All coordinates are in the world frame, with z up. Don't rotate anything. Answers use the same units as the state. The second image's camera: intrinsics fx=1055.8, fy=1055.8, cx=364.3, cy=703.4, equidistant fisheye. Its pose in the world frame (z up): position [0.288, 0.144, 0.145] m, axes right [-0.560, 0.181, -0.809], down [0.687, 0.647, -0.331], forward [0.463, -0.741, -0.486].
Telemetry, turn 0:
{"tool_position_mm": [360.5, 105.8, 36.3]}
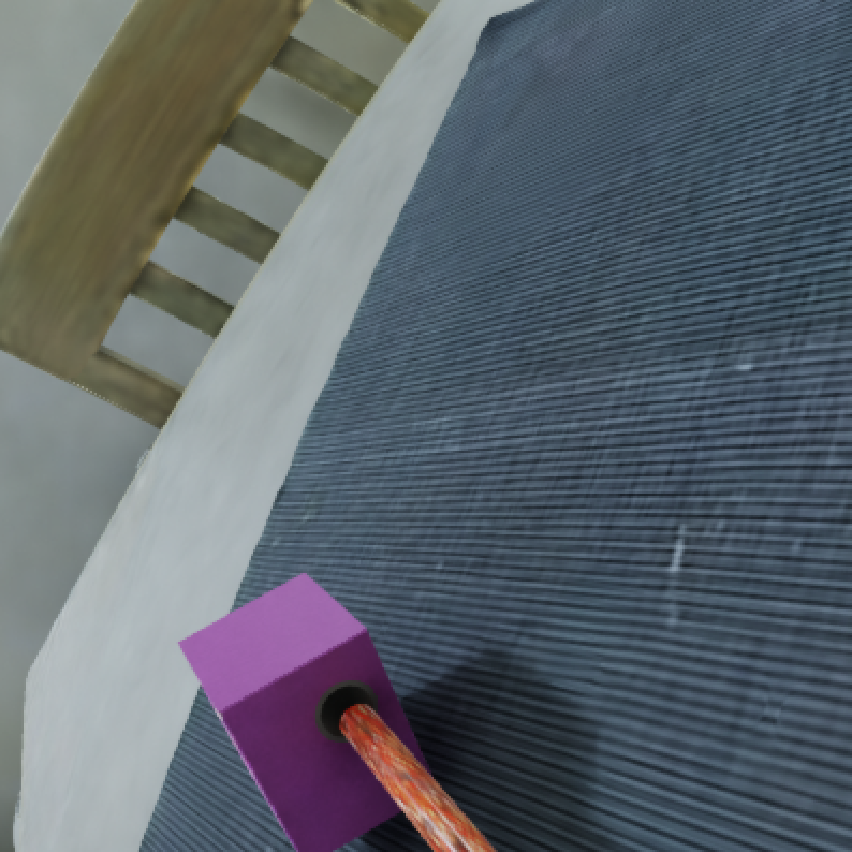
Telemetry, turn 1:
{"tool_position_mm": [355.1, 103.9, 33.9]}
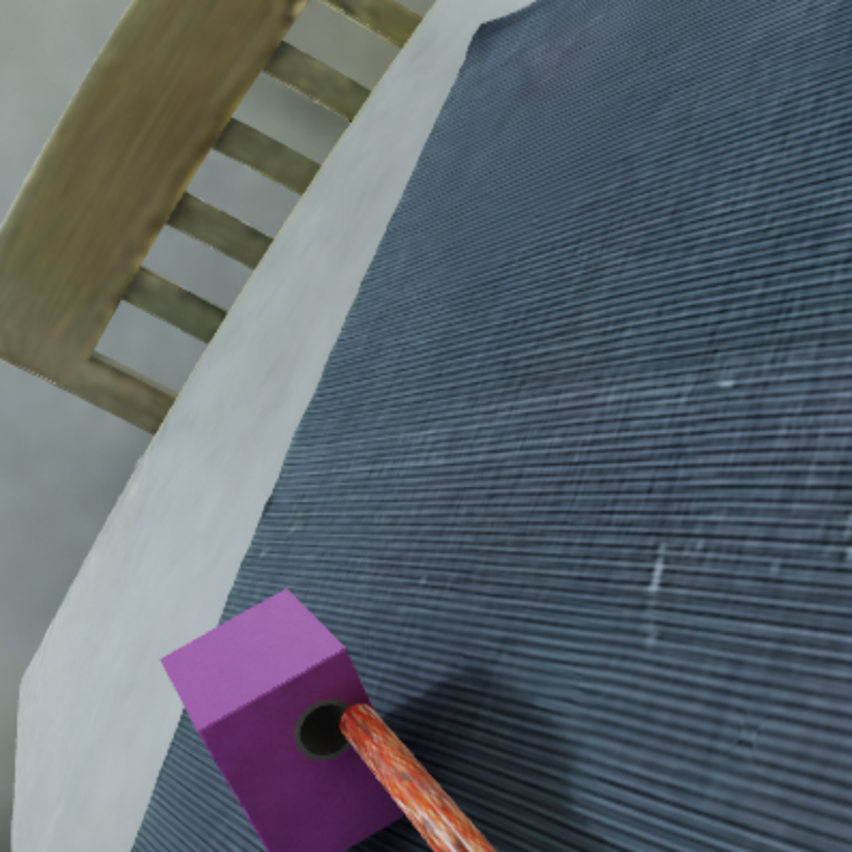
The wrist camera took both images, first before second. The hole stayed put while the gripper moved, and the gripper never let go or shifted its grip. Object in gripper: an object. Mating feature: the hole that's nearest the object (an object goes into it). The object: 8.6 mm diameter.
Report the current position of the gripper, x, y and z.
[355.1, 103.9, 33.9]
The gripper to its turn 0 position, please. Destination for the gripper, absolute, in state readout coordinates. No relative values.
[360.5, 105.8, 36.3]
